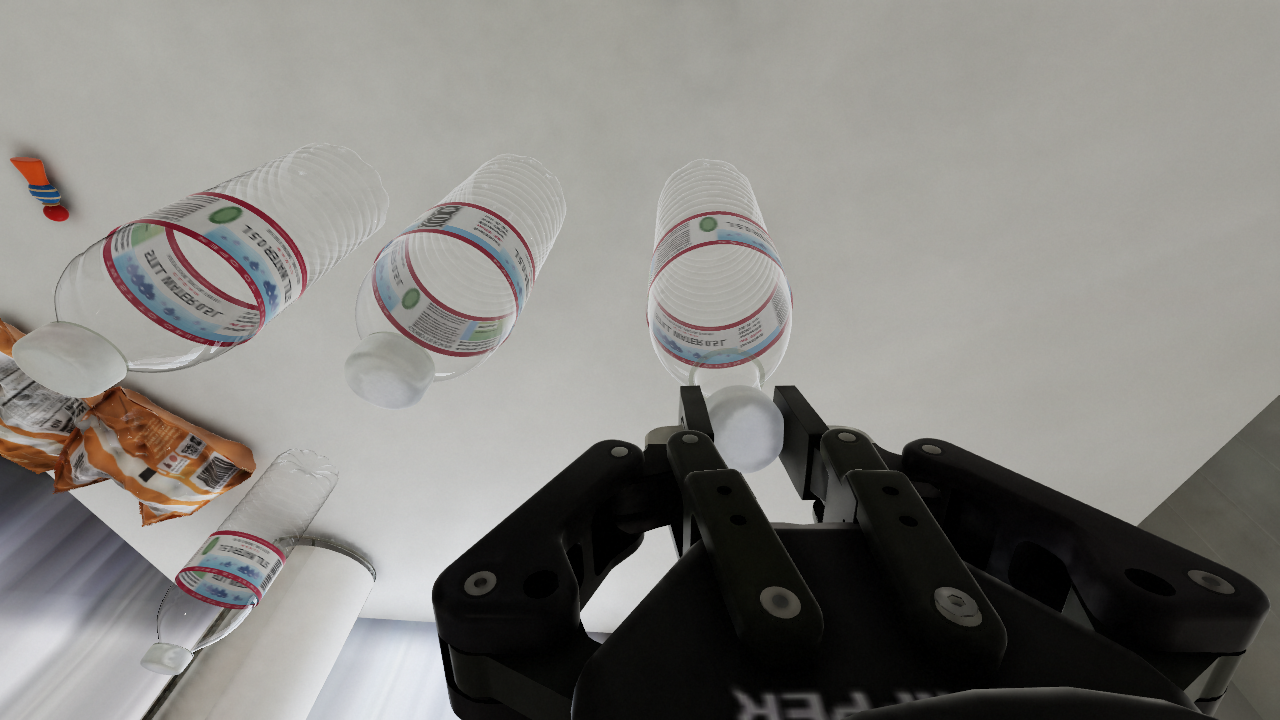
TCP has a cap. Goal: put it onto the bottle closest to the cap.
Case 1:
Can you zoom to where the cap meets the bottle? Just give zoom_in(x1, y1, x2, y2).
zoom_in(670, 350, 820, 500)
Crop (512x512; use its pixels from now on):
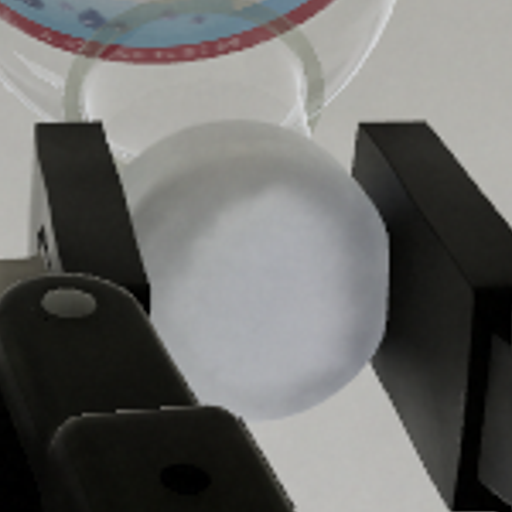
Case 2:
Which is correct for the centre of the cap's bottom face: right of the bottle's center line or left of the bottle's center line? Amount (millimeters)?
right, 1.6 mm
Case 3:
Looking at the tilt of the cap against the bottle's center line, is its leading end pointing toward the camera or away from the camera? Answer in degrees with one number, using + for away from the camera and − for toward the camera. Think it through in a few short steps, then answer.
If it were straight, the cap would be seen about 46° from end-on
It's seen about 20° from end-on
Its tail end leans 46 - 20 = 26° toward the camera, so its leading end points away from the camera
Answer: 26
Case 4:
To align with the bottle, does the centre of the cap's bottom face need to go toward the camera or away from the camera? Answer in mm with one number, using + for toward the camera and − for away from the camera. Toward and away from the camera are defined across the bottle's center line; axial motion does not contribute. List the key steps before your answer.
Leading end at (230, 254), bottle at (201, 164)
Gap along the axis ≈ 7.4 mm
Pushed straight on, it lands at (222, 203)
Its miss has a component of 41.4 px away from the camera
Scale that way ≈ 7.09 px/mm
Offset = 41.4 / 7.09 = 5.8 mm
Answer: 5.8
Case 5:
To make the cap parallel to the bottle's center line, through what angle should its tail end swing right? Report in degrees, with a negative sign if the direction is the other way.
-8
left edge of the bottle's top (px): (91, 177)
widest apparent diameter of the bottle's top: 223 px
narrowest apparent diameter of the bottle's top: 162 px
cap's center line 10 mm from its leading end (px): (249, 285)
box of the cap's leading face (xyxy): [90, 117, 371, 387]
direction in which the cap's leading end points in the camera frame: [0.01, -0.17, 0.99]
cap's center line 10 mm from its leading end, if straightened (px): (241, 328)
